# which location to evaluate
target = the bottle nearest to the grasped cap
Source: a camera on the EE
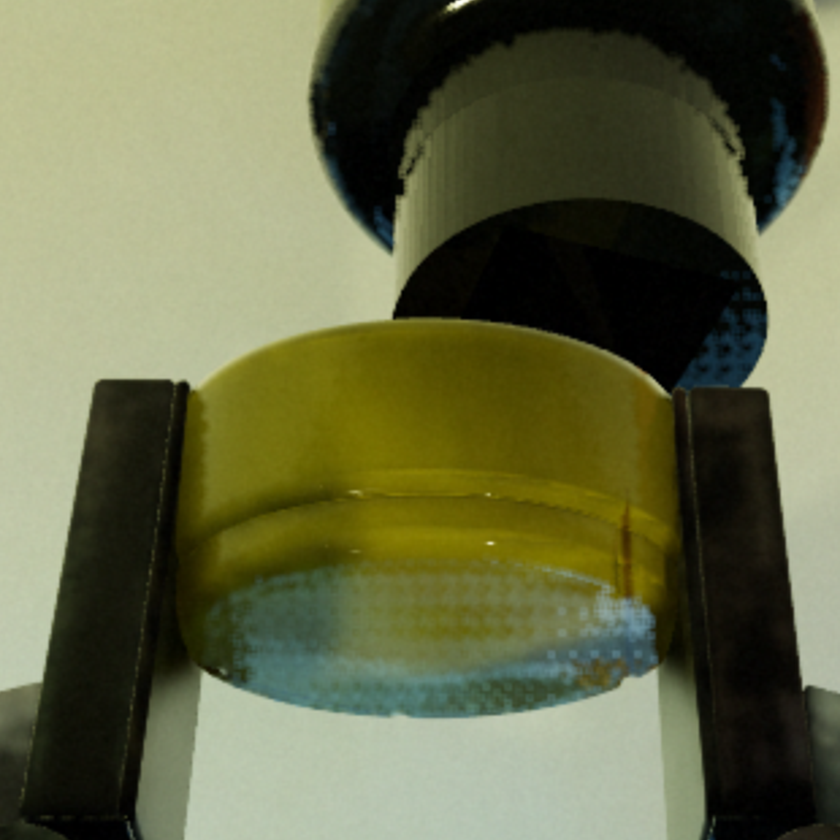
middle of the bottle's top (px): (578, 335)
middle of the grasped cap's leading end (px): (430, 441)
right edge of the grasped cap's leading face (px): (680, 437)
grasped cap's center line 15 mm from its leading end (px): (429, 619)
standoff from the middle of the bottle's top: 15.3 mm
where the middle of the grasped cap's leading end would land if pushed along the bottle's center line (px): (432, 300)
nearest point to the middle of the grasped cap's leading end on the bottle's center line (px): (586, 475)
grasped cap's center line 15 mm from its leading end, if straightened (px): (428, 598)

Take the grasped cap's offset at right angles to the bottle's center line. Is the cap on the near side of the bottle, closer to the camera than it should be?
Yes

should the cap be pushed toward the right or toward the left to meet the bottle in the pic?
toward the right

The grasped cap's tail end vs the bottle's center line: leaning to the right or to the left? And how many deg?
left, 0.2 deg

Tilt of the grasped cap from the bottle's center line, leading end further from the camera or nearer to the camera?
nearer

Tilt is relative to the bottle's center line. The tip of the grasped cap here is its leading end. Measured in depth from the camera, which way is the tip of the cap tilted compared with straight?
Toward the camera
